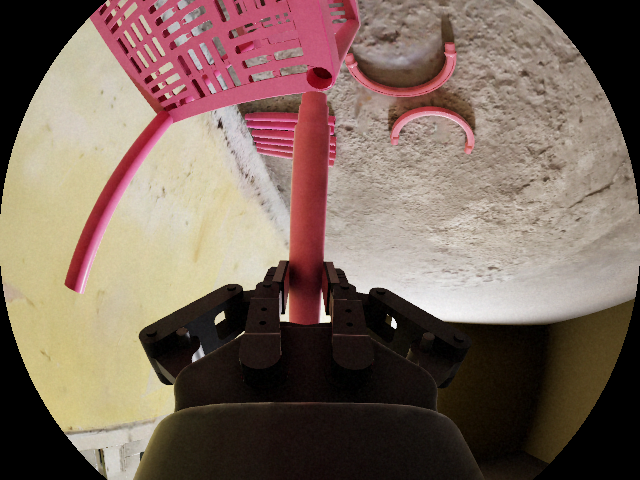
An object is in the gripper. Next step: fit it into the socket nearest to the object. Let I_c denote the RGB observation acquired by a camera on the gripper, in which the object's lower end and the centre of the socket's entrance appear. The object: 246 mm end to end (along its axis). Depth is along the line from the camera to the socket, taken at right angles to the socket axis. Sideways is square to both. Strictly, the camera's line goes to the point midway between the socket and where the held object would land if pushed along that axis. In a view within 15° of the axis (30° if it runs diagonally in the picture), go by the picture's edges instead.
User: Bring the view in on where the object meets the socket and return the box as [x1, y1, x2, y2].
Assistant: [210, 70, 350, 210]
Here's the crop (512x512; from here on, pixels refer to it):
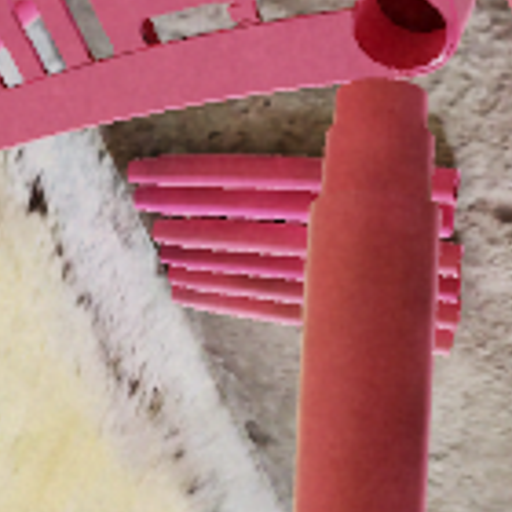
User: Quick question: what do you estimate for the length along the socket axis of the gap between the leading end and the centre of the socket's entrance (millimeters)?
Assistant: 31
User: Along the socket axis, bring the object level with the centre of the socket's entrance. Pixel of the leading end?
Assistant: x=415, y=34
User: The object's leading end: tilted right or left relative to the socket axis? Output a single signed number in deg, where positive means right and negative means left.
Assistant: -20
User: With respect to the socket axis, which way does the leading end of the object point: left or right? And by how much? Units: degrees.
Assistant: 20° left
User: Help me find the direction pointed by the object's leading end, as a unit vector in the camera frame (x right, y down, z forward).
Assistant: [0.05, -0.98, -0.20]
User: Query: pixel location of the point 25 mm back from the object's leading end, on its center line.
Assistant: x=375, y=212
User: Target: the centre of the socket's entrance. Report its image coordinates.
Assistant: x=399, y=30
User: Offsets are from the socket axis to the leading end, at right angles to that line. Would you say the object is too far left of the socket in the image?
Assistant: No
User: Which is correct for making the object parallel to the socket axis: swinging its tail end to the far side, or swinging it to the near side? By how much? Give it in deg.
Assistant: 30° to the near side
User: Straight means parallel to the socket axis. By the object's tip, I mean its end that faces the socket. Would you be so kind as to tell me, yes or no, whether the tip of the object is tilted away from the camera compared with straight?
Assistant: No
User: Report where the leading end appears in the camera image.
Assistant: x=382, y=97
